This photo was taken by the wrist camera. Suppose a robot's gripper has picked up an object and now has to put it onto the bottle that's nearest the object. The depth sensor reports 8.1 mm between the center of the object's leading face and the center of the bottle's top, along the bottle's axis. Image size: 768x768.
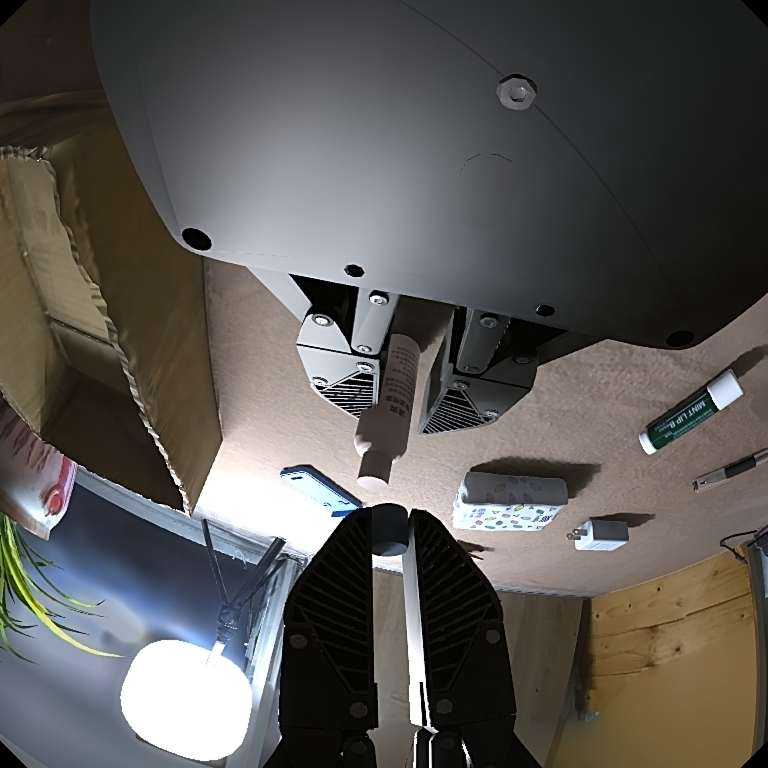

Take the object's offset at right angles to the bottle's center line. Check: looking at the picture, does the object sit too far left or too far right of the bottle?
Too far right
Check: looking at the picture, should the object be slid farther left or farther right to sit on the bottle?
Farther left
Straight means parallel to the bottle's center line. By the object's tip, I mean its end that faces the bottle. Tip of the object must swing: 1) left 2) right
2
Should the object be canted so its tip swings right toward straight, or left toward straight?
Right
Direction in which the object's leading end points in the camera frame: [-0.03, -0.65, 0.76]
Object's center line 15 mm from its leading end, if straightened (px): (380, 551)
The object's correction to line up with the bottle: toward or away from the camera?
Toward
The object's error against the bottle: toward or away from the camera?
Away
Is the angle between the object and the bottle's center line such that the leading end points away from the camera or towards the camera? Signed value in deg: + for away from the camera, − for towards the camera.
9
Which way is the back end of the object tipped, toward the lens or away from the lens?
Toward the lens
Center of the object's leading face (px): (387, 512)
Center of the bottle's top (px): (372, 484)
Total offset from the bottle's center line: 8.6 mm
